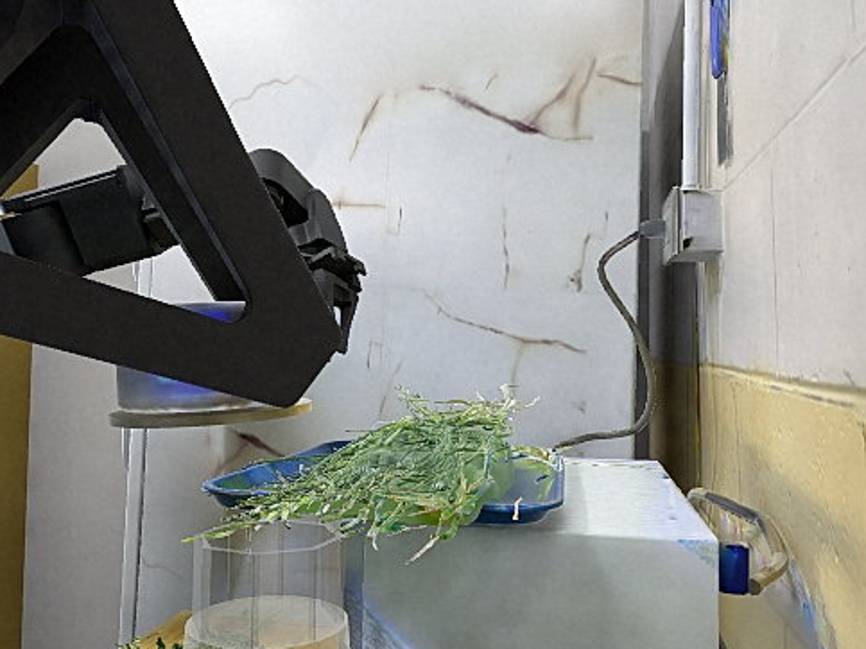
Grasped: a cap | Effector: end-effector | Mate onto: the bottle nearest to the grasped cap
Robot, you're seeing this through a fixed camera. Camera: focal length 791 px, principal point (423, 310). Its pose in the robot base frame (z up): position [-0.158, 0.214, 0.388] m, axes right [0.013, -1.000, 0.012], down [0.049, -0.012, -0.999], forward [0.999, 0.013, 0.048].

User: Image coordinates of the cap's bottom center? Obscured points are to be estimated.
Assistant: (213, 415)
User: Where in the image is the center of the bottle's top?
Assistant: (269, 535)
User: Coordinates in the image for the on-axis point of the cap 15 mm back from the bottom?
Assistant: (209, 326)
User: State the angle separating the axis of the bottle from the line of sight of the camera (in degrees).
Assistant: 77°
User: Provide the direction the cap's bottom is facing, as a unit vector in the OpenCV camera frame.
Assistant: [0.05, 1.00, -0.03]
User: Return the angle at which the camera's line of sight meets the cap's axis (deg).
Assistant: 85°
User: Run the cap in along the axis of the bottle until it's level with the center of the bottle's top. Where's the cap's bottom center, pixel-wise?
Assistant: (210, 539)
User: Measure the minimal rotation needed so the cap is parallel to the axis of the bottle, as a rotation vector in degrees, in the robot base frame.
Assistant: [4, 1, 0]
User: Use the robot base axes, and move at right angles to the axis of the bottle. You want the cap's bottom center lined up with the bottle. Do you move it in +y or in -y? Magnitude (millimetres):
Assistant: -y, 9 mm
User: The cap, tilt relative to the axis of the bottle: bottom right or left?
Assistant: Right
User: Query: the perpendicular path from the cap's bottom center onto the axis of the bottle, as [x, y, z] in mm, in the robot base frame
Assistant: [3.8, -9.1, 0.0]
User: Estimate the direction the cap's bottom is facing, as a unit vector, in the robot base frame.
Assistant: [0.02, -0.06, -1.00]
